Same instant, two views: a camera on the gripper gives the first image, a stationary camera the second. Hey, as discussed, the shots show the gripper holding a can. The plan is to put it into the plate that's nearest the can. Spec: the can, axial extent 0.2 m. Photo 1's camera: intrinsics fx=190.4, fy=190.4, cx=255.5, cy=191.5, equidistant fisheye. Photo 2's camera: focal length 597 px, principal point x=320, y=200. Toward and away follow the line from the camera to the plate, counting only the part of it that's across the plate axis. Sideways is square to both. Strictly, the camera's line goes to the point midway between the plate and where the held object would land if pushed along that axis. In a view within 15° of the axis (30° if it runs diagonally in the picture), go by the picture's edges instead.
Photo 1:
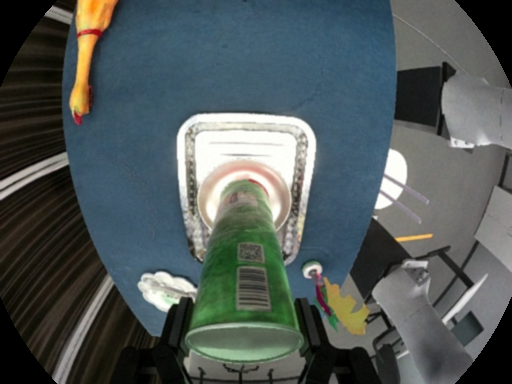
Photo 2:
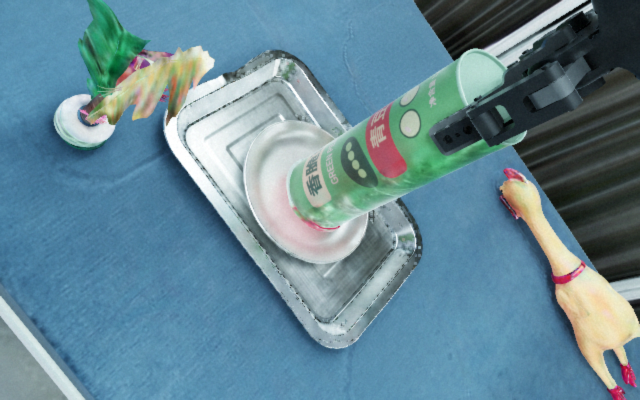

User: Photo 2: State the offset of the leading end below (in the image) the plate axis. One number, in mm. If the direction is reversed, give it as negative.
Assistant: 7.6
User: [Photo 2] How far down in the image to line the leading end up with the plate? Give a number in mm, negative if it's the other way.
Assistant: -7.6
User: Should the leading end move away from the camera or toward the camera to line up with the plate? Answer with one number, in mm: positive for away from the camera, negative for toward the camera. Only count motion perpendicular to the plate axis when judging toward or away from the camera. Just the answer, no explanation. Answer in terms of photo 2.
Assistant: -0.7
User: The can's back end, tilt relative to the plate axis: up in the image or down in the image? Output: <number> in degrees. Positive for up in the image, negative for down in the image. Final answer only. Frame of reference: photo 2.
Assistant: 0
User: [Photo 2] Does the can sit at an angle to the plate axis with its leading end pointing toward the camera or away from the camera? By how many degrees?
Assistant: 0°
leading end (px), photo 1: x=244, y=201
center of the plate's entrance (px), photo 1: x=244, y=205
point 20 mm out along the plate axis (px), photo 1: x=244, y=212
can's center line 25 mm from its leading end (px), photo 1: x=244, y=210
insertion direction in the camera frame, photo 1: [-0.05, -0.40, 0.92]
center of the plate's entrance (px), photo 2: x=310, y=189
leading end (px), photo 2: x=317, y=194
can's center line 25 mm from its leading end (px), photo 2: x=334, y=185
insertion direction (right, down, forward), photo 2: [-0.58, 0.33, 0.74]
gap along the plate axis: 3.4 mm
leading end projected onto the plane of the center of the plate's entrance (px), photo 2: x=315, y=196
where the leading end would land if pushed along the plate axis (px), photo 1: x=244, y=200
